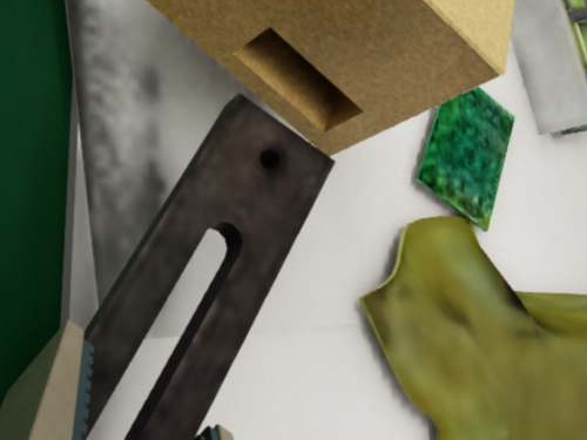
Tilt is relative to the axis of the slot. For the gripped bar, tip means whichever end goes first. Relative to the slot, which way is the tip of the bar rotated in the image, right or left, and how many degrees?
Right, 7 degrees
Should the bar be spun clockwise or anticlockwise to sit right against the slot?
clockwise
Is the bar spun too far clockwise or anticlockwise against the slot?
anticlockwise
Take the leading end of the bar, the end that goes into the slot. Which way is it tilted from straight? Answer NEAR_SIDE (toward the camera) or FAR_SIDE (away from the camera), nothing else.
NEAR_SIDE
